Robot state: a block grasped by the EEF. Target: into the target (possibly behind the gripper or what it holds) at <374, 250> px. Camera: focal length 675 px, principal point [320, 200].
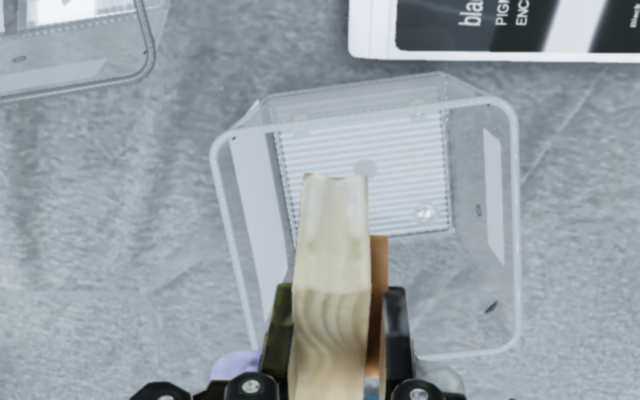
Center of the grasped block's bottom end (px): [333, 235]
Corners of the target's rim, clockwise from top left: [211, 139], [510, 100], [516, 347], [263, 373]
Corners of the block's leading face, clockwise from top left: [303, 171], [367, 173], [360, 291], [304, 289]
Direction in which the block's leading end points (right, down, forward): [0.04, -0.60, 0.80]
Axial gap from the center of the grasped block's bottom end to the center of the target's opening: 1.0 cm
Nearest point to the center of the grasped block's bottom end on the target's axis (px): [376, 265]
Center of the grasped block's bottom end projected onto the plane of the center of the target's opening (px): [333, 221]
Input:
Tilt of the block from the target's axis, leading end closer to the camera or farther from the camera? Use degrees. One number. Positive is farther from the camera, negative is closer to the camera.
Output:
-11.8
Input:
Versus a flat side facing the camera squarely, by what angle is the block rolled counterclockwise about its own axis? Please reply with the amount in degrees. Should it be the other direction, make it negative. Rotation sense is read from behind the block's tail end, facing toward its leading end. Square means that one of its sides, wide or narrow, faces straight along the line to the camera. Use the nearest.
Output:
0.5
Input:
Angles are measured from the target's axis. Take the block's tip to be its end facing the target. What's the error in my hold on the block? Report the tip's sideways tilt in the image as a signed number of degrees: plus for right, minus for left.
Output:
2.6°
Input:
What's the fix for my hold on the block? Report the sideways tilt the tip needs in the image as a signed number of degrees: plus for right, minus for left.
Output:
-2.6°
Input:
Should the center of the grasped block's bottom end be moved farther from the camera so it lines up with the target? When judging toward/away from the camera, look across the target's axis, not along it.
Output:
Yes
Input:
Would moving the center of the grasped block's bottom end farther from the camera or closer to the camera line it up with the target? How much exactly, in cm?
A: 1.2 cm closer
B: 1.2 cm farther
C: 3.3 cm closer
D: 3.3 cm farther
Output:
B
